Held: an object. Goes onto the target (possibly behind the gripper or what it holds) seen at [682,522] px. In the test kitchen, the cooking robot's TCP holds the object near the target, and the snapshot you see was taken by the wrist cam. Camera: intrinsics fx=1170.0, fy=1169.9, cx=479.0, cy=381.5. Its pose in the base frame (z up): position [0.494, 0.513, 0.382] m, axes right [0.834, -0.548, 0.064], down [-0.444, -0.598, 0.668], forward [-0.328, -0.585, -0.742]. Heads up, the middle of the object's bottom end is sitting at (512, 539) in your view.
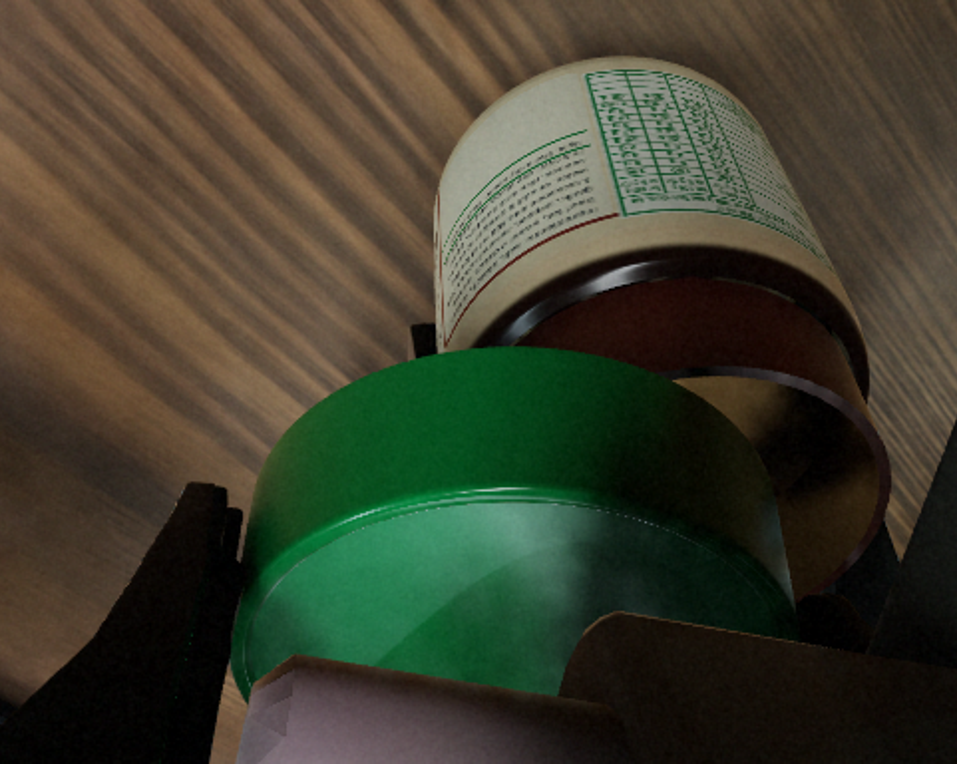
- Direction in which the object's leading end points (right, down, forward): [0.02, -0.69, 0.73]
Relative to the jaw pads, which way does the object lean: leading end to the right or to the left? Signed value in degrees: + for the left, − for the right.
0
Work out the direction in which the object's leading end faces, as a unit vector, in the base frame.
[0.08, -0.03, -1.00]
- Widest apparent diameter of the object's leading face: 524 px
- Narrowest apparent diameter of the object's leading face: 336 px
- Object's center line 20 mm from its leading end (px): (512, 673)
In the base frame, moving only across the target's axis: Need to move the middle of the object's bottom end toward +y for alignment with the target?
No
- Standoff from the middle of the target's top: 9.7 mm
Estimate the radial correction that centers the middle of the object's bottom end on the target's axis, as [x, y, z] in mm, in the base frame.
[16.0, -21.8, 0.0]
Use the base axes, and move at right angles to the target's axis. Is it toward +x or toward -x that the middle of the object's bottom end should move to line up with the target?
+x
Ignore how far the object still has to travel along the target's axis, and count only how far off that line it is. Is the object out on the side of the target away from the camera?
No
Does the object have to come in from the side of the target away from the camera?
No
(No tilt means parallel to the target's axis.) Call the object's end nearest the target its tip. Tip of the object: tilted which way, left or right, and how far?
5° to the right
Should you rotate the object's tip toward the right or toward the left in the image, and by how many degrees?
Toward the left, 5°
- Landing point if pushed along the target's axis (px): (506, 484)
